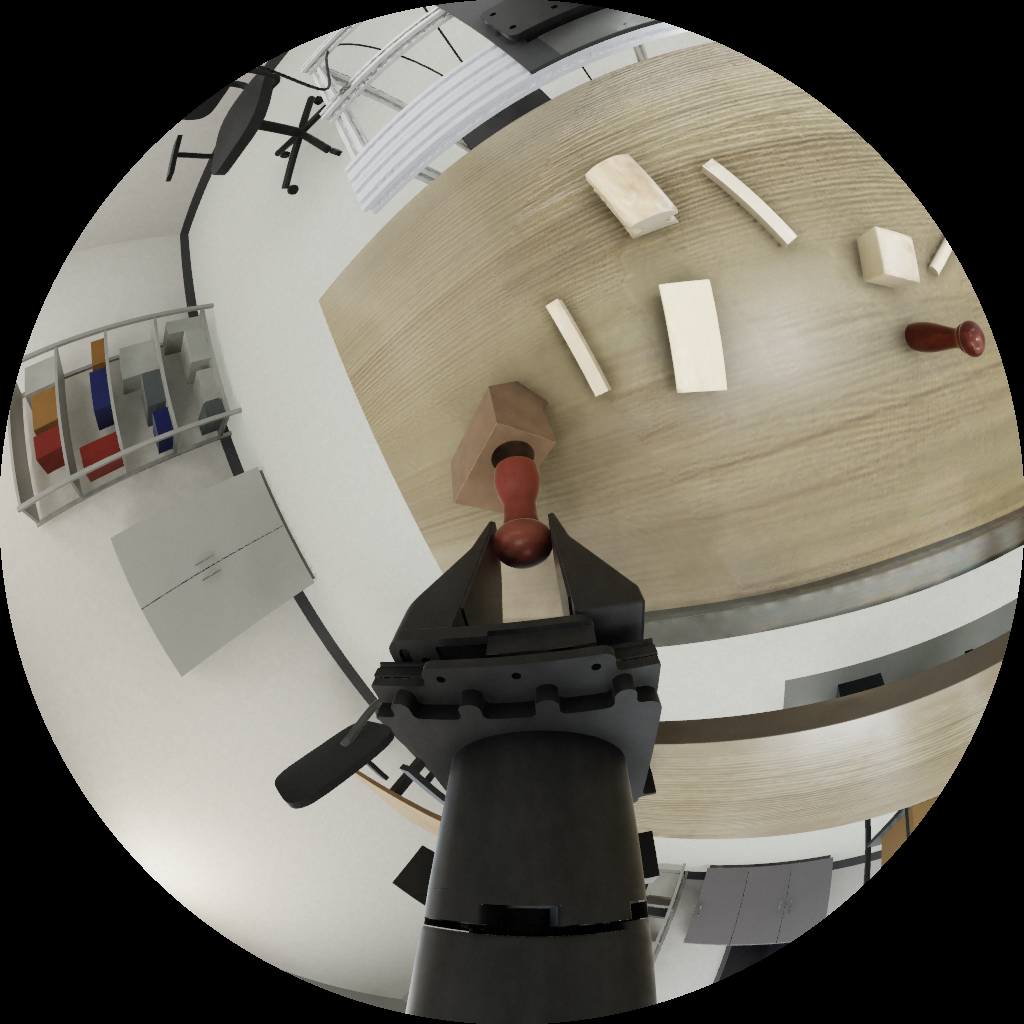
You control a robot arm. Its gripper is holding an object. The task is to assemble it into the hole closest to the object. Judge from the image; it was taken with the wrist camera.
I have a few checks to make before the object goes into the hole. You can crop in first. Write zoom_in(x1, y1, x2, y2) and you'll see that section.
zoom_in(390, 410, 590, 610)
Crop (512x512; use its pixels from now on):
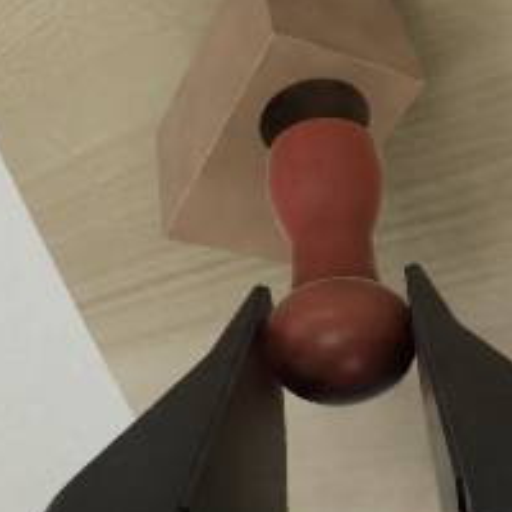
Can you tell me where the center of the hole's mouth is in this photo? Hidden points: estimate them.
(315, 122)
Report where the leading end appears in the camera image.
(323, 158)
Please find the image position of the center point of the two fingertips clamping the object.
(346, 302)
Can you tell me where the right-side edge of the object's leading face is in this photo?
(380, 148)
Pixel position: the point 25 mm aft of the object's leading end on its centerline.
(331, 247)
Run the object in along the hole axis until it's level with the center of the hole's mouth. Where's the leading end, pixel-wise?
(311, 110)
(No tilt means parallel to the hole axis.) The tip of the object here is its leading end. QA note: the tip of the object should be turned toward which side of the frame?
Left
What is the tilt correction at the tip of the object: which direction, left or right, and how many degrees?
Left, 6°
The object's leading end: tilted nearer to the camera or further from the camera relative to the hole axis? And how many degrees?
0°
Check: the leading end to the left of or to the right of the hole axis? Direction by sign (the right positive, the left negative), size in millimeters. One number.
0.0
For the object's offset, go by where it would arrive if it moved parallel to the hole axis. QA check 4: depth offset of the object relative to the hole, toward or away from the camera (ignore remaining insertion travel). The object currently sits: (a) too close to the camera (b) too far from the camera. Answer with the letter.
a
